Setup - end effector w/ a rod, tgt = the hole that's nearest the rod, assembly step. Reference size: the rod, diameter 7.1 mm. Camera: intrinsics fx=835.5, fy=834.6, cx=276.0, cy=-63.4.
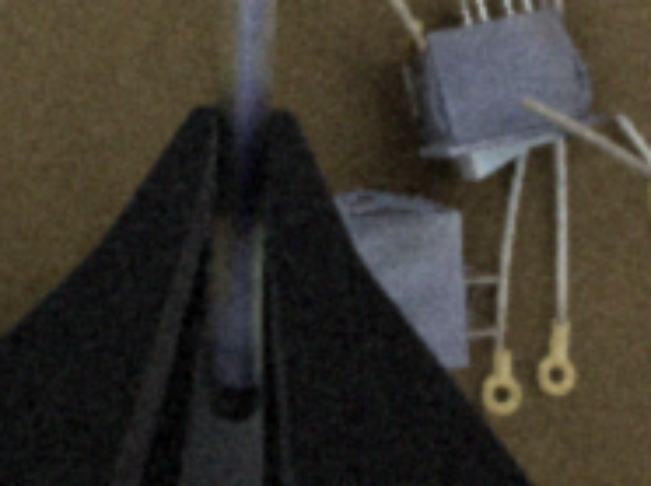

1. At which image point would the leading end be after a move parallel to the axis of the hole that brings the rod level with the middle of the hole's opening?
[236, 379]

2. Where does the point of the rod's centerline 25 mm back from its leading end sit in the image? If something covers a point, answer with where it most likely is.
[240, 243]

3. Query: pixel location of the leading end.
[238, 370]

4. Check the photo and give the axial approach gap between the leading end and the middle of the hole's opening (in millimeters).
2.0

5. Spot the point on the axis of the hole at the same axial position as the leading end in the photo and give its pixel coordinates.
[234, 386]

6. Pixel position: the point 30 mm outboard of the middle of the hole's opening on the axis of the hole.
[259, 238]

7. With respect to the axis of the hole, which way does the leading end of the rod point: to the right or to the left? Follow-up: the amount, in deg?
6 degrees right

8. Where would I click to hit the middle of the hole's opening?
[233, 395]

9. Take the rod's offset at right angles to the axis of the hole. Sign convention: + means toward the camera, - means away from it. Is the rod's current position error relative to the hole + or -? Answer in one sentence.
The error is -.

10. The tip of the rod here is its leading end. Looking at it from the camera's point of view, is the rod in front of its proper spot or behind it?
behind

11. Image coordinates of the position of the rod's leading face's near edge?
[234, 392]

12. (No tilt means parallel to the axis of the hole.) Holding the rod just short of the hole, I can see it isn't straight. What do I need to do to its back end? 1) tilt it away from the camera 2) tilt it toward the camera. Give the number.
1
